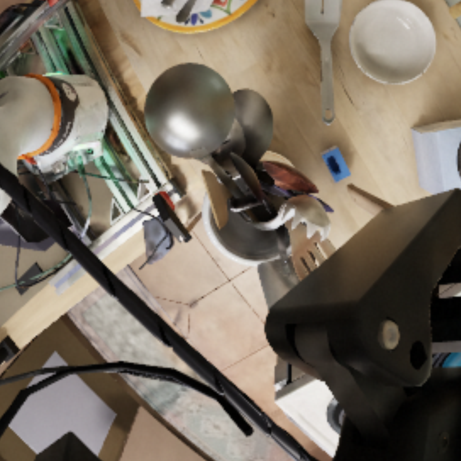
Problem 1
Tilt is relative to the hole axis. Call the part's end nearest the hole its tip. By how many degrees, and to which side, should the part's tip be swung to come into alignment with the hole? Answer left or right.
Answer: 6 degrees, right

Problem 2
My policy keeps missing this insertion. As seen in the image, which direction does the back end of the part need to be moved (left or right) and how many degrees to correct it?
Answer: Left, 6 degrees

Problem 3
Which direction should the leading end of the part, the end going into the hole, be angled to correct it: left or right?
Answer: right

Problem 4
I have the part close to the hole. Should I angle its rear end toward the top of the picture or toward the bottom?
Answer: Bottom
